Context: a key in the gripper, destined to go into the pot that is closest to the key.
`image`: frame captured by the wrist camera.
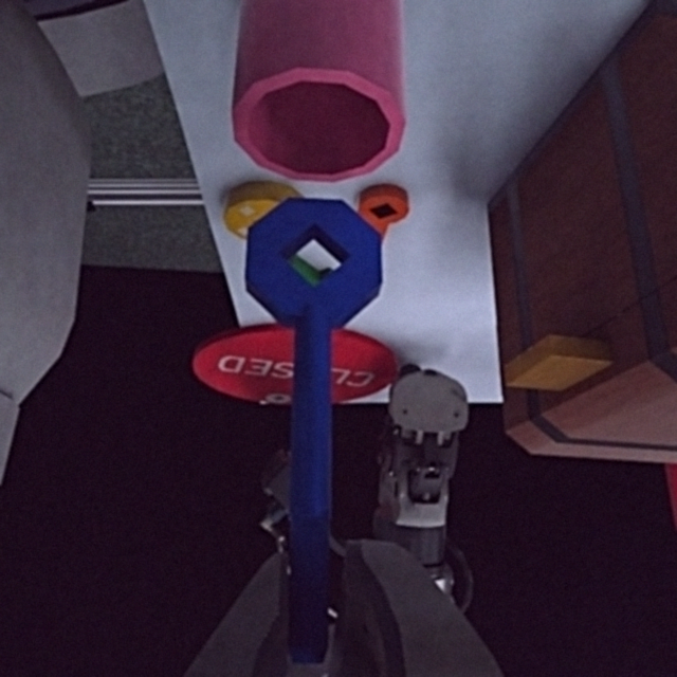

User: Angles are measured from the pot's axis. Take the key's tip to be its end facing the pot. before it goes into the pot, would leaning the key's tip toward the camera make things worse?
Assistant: no

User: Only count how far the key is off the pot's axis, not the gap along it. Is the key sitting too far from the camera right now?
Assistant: Yes

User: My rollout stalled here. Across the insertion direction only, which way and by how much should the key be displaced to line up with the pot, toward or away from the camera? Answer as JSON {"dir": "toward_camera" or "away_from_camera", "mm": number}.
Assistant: {"dir": "toward_camera", "mm": 4}
